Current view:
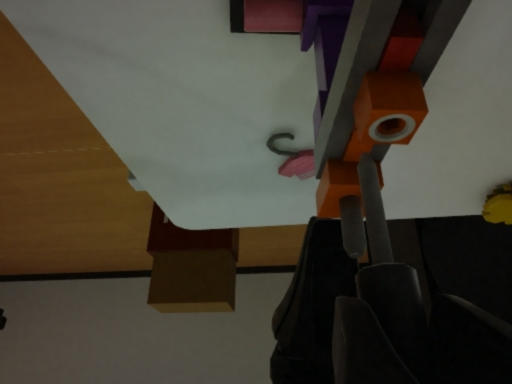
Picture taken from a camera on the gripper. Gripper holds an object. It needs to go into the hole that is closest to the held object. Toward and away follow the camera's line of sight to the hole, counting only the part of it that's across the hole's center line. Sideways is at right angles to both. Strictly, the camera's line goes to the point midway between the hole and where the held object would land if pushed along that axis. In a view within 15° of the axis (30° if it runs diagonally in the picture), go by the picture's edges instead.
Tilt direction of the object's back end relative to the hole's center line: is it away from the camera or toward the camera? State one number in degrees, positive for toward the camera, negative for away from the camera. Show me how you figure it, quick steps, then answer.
If it were straight, the object would be seen about 56° from end-on
It's seen about 60° from end-on
Its back end leans 60 - 56 = 4° away from the camera, so its leading end points toward the camera
Answer: -4
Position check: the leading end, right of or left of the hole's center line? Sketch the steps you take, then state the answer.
Leading end at (364, 153), hole at (391, 128)
Gap along the axis ≈ 6.5 mm
Pushed straight in, it lands at (362, 137)
Its miss has a component of 30.8 px left
Scale that way ≈ 3.09 px/mm
Offset = 30.8 / 3.09 = 10.0 mm
Answer: left
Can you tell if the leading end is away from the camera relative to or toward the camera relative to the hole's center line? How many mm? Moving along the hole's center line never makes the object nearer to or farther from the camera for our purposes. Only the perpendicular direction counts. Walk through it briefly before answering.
Leading end at (364, 153), hole at (391, 128)
Gap along the axis ≈ 6.5 mm
Pushed straight in, it lands at (362, 137)
Its miss has a component of 2.8 px away from the camera
Scale that way ≈ 1.73 px/mm
Offset = 2.8 / 1.73 = 1.6 mm
Answer: away, 1.6 mm
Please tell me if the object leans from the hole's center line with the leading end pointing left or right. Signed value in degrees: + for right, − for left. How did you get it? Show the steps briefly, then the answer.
Leading end at (364, 153)
50 mm back along its center line: (390, 304)
If it were straight, that would be at (386, 302)
The difference has a component of 2.5 px right
At about 3.73 px/mm, that's 2.5 / 3.73 = 0.7 mm
Its back end leans asin(0.7 / 50) = 1° that way, so its leading end points left
Answer: -1
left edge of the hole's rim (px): (375, 131)
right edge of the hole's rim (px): (407, 125)
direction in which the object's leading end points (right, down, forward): [-0.03, -0.90, 0.44]
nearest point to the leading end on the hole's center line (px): (394, 144)
